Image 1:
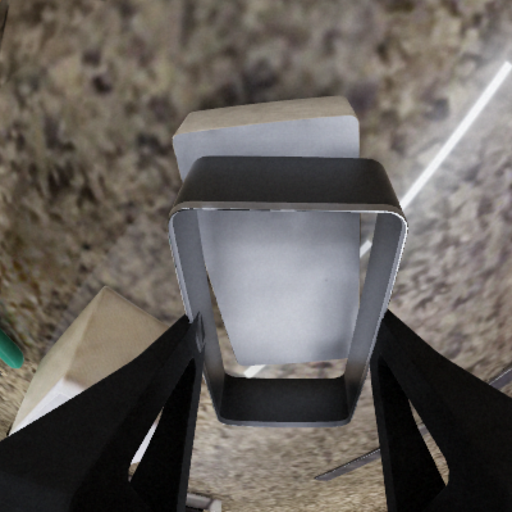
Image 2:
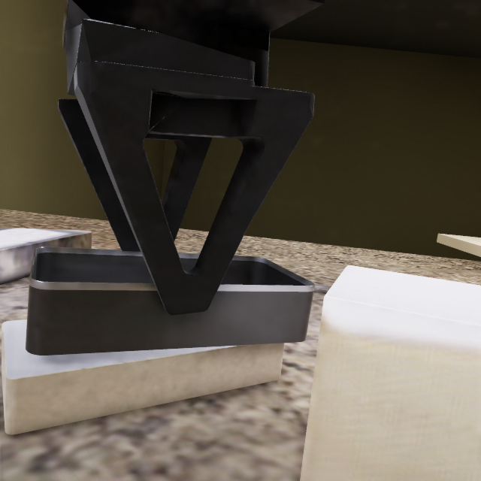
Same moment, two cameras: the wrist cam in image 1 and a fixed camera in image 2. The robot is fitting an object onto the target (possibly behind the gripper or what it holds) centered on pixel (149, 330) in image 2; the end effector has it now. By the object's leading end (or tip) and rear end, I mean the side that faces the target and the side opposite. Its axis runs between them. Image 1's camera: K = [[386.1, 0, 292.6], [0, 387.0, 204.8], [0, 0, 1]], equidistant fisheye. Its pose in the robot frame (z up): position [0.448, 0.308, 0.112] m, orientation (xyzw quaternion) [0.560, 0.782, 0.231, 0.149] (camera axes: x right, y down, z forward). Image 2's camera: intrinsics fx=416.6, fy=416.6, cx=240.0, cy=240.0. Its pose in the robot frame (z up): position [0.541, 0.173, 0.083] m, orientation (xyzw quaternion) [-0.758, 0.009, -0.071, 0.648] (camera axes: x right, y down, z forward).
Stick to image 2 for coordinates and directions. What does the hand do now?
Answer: Tilt the object's rear end 2.0 degrees left, pivoting on its leading end. Turn it 6.6 degrees counterclockwise, as seen from its rear end. Move the object 8.3 mm left and 2.9 mm toward the camera. Then push it straight on.
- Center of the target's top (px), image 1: (283, 273)
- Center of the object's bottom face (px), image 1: (285, 299)
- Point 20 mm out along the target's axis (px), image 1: (284, 320)
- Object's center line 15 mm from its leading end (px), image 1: (285, 334)
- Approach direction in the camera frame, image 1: [-0.02, -0.53, 0.85]
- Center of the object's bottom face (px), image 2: (170, 321)
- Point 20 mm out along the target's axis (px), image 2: (152, 282)
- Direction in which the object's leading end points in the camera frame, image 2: [-0.13, 0.98, 0.15]
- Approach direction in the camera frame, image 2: [-0.10, 0.98, 0.15]
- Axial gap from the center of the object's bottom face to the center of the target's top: 3.0 mm
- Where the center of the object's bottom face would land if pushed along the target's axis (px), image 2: (170, 328)
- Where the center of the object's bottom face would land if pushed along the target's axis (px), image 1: (285, 292)
